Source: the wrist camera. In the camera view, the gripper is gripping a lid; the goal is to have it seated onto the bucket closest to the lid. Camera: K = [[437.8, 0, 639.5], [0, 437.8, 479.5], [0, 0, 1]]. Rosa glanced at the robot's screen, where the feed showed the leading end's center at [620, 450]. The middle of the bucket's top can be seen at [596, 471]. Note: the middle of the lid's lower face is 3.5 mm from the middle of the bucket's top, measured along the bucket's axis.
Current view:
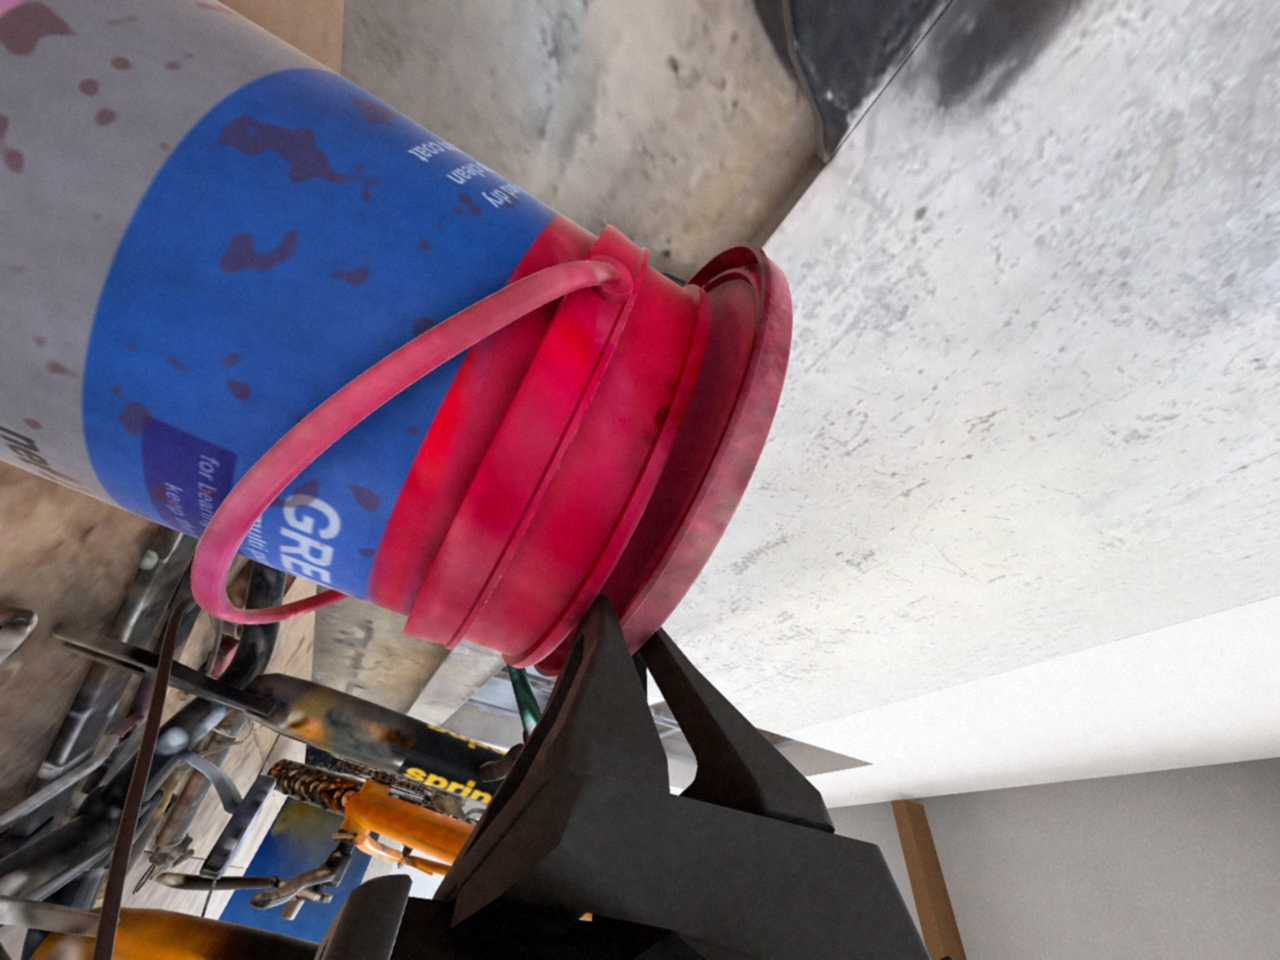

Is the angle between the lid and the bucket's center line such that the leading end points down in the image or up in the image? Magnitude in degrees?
1° down
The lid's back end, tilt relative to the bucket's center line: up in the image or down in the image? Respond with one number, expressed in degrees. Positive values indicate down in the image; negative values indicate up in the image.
-1
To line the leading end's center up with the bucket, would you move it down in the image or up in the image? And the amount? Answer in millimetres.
15 mm down
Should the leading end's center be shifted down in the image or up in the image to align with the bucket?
Down
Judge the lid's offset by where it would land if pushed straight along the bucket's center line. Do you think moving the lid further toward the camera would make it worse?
Yes
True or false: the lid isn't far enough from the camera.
True
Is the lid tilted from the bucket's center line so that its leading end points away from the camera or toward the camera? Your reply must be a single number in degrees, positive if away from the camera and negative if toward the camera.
-1
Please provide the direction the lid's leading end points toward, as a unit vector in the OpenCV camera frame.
[-0.86, -0.41, -0.30]
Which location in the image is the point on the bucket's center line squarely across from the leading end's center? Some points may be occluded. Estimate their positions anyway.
[602, 474]
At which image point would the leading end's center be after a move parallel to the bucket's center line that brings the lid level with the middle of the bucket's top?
[614, 447]
